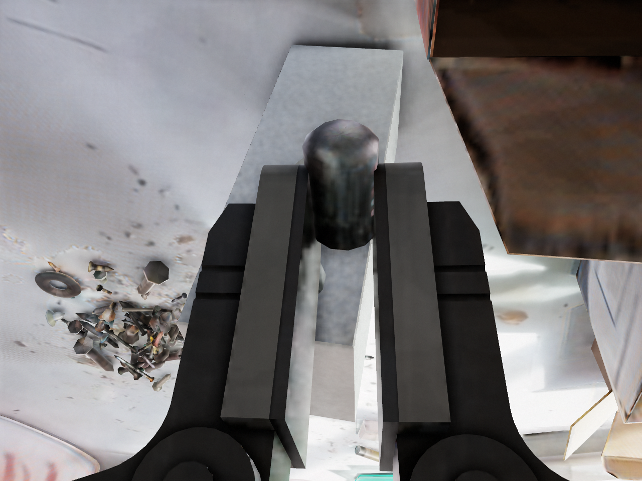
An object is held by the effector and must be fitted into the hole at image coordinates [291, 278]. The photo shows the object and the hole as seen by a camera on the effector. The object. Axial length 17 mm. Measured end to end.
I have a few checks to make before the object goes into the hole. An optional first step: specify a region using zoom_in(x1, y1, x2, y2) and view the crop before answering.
zoom_in(210, 80, 540, 410)
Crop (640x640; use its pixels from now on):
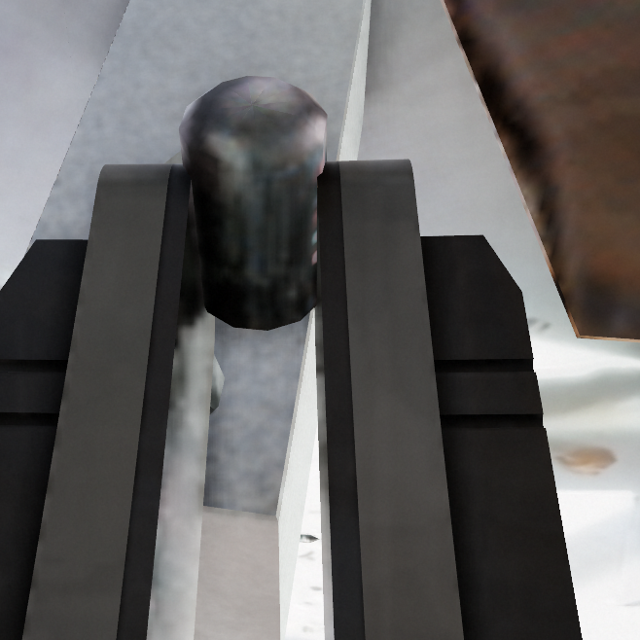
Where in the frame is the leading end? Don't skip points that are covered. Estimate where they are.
(261, 283)
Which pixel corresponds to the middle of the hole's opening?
(157, 384)
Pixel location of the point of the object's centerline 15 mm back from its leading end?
(253, 131)
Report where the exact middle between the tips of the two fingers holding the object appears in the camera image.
(259, 310)
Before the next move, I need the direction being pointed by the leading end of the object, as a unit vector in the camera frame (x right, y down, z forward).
[0.07, 0.69, 0.72]
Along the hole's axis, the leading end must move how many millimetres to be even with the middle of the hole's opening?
17.1 mm
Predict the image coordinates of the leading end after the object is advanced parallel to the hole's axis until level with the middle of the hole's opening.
(264, 405)
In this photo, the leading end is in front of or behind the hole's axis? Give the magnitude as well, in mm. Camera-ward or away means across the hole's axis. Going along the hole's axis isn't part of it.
In front, 3.6 mm
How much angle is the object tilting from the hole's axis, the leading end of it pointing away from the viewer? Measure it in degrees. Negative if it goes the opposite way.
-4
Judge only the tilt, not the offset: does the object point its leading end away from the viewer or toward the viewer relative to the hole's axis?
Toward
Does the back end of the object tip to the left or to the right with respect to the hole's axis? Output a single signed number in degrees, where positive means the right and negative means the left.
0
